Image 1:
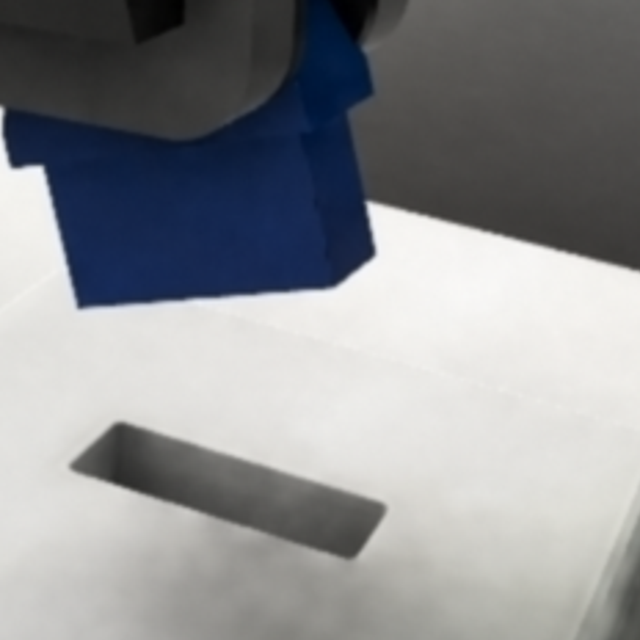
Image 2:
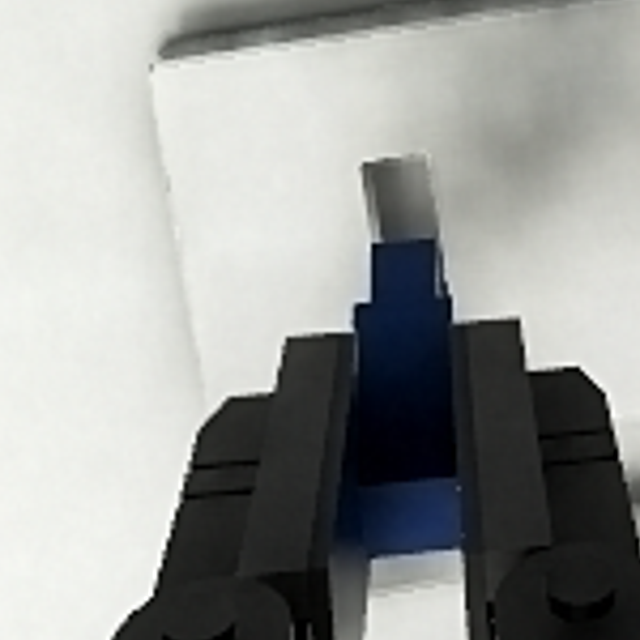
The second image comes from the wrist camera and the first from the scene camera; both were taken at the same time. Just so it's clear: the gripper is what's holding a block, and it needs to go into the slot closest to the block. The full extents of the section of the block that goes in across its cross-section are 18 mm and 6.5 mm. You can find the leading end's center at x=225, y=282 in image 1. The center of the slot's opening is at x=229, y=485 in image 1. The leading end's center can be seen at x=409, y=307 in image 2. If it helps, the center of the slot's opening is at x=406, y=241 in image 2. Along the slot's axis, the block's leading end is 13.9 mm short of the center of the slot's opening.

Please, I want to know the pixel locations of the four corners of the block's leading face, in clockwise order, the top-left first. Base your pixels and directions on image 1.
x=76, y=309, x=128, y=276, x=377, y=254, x=334, y=288
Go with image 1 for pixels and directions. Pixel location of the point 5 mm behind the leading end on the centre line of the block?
x=207, y=204
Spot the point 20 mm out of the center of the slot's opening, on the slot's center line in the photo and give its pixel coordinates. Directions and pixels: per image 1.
x=269, y=196
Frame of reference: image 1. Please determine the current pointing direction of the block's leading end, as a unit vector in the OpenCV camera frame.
[0.21, 0.96, 0.18]
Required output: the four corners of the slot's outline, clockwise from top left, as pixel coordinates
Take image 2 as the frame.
x=359, y=162, x=427, y=151, x=453, y=317, x=385, y=329
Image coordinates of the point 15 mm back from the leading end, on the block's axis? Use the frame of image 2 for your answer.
x=410, y=421
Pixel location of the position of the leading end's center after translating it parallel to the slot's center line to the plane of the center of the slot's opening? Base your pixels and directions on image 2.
x=412, y=257
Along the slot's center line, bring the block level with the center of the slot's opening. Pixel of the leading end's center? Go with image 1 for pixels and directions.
x=199, y=479
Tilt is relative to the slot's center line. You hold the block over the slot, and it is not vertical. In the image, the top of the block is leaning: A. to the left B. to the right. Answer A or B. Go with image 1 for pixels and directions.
A
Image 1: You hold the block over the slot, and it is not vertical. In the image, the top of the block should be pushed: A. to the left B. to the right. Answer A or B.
B
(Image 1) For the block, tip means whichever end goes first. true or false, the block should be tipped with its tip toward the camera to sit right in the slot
false
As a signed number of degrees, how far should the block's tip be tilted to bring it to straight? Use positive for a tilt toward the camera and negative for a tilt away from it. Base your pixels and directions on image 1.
-9°
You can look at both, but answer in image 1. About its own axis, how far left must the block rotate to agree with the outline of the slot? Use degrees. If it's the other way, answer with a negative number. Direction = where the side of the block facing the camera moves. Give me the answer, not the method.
-5
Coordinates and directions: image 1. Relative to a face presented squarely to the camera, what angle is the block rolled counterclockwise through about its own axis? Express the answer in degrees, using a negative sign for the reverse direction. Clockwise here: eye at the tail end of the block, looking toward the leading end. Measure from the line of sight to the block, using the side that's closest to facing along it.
-31
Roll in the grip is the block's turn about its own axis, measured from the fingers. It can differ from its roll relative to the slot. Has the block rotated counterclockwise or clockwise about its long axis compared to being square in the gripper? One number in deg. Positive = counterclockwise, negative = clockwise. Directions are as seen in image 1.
1
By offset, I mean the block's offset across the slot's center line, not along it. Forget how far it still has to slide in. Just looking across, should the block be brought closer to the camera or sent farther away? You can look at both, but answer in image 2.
closer
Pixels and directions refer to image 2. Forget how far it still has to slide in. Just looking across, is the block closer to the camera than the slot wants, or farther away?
farther away
